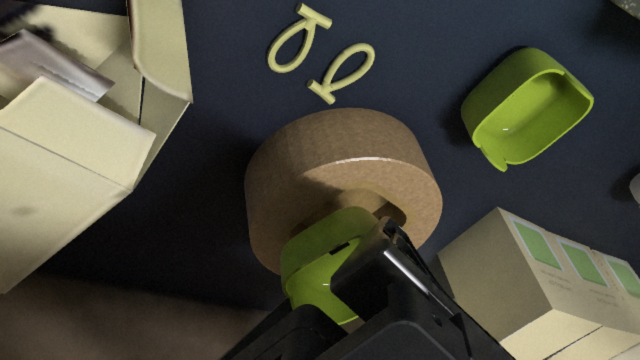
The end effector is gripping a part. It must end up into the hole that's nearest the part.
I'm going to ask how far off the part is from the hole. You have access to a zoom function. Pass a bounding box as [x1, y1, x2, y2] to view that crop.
[180, 50, 490, 360]
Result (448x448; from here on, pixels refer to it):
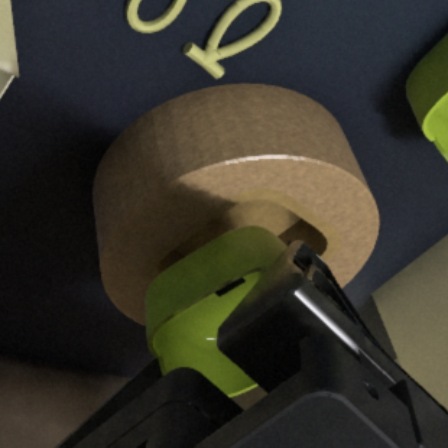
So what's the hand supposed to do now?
Swing the part's rear end 10° further from the camera, pivoting on its leading end. Twist it 10° anticlockwise, as seen from its rear end. Move the part 6.0 mm to the right and 8.0 mm further from the camera. Then guide it straight in.
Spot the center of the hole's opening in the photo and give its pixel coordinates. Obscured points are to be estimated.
(243, 258)
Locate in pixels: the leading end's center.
(228, 282)
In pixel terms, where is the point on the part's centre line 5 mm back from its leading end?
(232, 294)
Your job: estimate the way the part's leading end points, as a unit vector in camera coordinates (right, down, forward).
[-0.16, -0.60, 0.79]
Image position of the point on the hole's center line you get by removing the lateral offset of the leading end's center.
(252, 292)
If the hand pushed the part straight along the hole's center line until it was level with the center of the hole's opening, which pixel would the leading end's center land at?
(220, 248)
